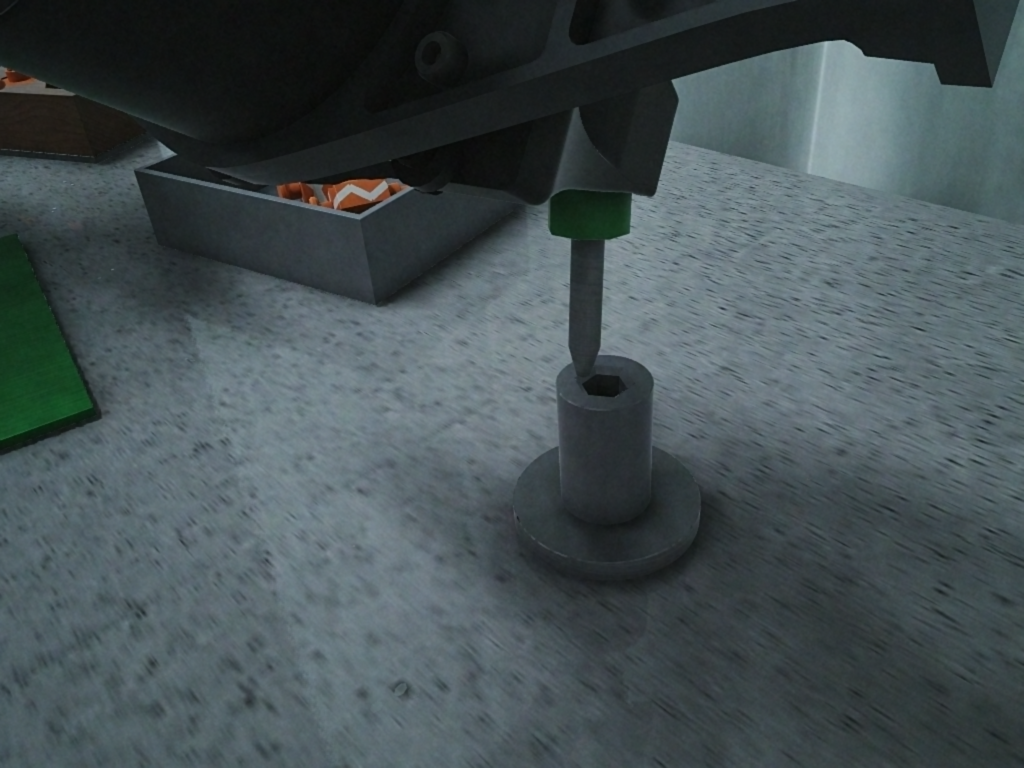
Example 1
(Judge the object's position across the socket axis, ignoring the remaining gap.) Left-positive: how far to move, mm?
-5 mm
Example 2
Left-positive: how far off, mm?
5 mm
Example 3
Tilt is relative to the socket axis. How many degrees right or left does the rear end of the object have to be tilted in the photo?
3° left.
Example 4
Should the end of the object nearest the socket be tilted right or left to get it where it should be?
right
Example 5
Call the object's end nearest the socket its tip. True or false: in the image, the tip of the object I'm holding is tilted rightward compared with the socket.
False
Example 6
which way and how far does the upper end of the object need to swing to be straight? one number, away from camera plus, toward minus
-12°
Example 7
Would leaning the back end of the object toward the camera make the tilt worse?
No
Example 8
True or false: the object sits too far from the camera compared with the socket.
False
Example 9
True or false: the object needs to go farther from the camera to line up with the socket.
True
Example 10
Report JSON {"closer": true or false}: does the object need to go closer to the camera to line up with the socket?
{"closer": false}
